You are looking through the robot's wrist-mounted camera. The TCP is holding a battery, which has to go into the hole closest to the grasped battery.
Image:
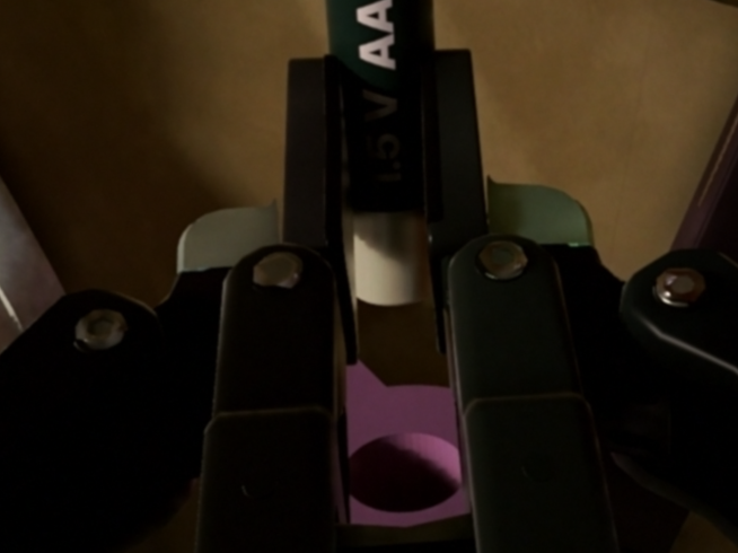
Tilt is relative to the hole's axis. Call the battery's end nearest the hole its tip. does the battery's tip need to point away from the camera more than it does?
yes
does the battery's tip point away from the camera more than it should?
no
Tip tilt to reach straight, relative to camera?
2° away from the camera.
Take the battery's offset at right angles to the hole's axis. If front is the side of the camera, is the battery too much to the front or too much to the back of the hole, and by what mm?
Too much to the front, 2.1 mm.
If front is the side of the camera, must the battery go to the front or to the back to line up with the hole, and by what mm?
To the back, 2.1 mm.
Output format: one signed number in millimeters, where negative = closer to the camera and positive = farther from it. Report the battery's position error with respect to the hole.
-2.1
